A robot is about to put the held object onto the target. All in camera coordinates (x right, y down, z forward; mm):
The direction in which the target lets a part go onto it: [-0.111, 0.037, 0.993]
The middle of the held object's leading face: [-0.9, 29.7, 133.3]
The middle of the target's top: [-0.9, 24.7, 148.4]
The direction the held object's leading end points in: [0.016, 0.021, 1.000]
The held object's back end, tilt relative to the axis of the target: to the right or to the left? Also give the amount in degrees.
Left, 7.3 degrees
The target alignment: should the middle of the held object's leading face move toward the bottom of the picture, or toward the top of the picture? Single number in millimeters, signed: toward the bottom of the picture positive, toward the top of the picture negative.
-5.6
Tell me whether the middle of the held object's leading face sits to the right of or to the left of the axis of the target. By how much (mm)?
Left, 1.7 mm
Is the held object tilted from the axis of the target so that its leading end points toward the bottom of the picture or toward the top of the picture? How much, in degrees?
Up, 0.9 degrees
